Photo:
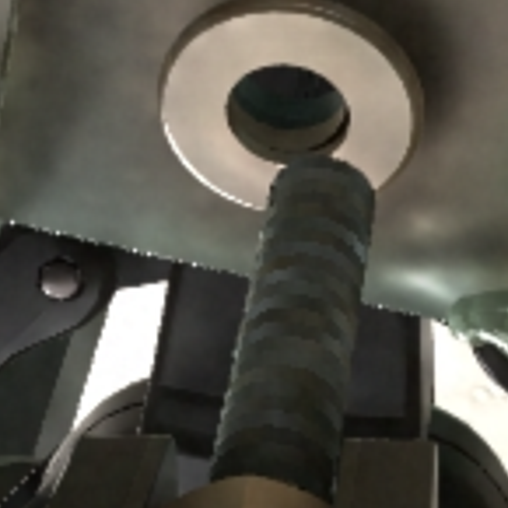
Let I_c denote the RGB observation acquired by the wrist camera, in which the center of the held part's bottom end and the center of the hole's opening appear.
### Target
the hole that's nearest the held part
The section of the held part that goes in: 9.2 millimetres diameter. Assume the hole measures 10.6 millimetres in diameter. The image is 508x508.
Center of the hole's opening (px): (288, 115)
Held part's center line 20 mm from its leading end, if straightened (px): (291, 354)
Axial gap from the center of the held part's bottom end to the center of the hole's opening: 9.0 mm
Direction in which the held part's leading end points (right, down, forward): [0.08, -0.52, 0.85]
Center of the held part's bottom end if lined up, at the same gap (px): (273, 178)
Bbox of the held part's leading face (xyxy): [271, 150, 376, 233]
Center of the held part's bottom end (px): (323, 192)
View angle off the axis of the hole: 38°
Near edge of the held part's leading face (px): (333, 150)
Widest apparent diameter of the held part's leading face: 106 px
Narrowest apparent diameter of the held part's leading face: 82 px
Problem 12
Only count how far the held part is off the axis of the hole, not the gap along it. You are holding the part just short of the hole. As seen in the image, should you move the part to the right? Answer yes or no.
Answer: No
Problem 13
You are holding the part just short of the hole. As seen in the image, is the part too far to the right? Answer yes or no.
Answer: Yes
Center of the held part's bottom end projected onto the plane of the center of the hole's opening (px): (336, 128)
